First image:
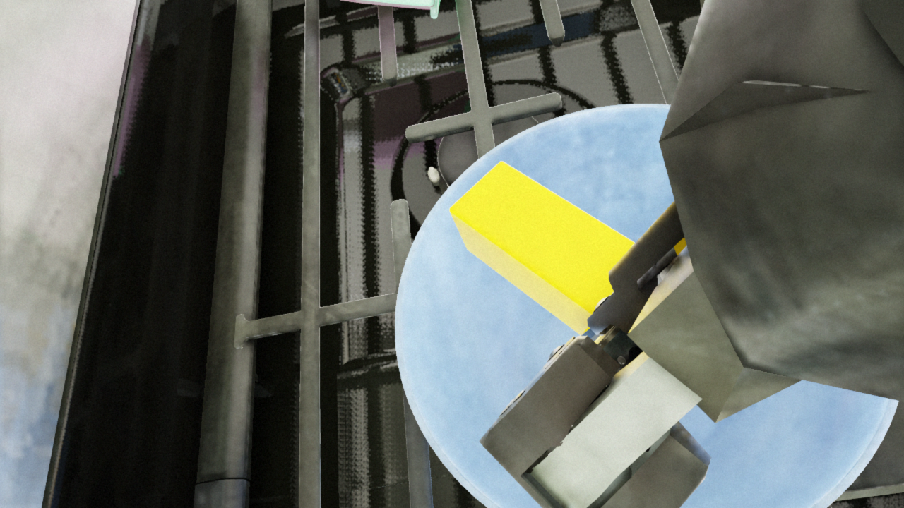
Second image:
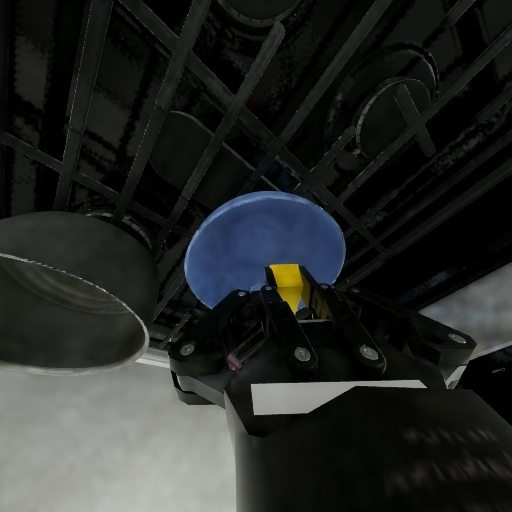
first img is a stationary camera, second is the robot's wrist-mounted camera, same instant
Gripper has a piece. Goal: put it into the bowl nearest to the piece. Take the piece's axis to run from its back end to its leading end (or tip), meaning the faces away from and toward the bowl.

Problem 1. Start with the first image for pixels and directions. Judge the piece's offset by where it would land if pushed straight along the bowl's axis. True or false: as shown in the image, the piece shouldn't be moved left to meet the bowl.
True
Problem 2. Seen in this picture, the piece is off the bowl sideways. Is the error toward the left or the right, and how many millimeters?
Toward the left, 18 mm
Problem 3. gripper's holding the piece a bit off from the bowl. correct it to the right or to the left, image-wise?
to the right
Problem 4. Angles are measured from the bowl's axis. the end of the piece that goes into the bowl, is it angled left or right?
right
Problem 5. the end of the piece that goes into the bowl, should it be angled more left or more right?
left
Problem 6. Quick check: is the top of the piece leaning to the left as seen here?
Yes.
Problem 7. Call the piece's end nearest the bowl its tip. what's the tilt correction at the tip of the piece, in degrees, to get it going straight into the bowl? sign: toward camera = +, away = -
-6°
